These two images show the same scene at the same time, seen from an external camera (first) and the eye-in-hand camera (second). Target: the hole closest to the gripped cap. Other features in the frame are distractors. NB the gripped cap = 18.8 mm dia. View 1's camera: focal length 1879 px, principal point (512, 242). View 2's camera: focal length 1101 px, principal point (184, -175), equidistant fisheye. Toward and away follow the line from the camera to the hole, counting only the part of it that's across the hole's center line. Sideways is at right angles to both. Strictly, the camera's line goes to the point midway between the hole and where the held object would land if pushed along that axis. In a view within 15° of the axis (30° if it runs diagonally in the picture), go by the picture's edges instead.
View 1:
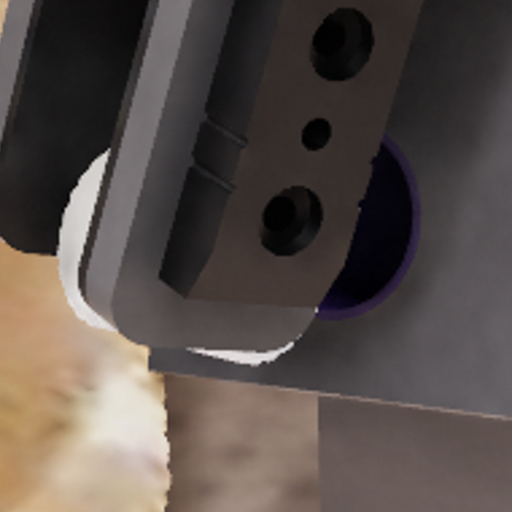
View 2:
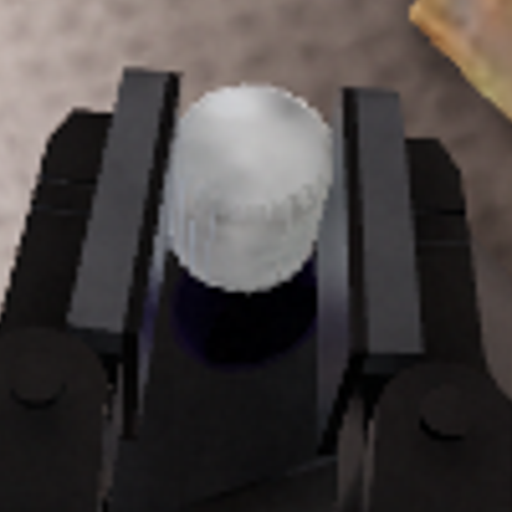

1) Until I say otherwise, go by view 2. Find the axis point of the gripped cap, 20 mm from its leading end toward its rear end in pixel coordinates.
(254, 145)

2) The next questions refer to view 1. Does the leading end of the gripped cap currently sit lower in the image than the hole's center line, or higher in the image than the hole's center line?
Lower

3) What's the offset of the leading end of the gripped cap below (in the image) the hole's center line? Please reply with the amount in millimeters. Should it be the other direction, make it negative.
6.1

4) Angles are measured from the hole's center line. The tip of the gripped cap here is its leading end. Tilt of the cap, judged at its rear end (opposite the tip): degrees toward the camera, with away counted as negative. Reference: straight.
-18°

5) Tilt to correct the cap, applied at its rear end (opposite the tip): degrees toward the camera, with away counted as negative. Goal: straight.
18°

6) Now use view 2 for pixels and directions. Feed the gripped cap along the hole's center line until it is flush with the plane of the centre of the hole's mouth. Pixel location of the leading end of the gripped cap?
(255, 254)

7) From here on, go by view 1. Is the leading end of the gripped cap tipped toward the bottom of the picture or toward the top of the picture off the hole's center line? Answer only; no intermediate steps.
Down

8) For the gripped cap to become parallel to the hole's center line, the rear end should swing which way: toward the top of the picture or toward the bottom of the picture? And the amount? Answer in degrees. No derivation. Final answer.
Down, 13°

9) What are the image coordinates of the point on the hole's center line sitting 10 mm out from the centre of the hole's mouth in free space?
(277, 214)

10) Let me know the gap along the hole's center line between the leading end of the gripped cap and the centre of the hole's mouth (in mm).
6.3 mm

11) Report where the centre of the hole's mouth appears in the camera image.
(330, 216)

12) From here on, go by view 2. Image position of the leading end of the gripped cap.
(242, 229)

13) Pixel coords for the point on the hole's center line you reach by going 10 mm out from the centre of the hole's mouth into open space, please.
(224, 258)

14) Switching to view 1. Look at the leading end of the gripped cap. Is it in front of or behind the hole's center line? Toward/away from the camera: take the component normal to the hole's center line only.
Behind

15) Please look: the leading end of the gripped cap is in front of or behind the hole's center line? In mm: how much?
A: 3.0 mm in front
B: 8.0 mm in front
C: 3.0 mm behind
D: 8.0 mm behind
C

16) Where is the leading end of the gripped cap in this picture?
(271, 274)

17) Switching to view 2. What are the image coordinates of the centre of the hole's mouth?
(248, 298)

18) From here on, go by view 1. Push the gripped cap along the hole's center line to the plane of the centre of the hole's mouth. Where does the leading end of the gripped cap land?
(304, 274)

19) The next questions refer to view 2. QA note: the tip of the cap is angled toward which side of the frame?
Left

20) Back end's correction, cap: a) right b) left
b
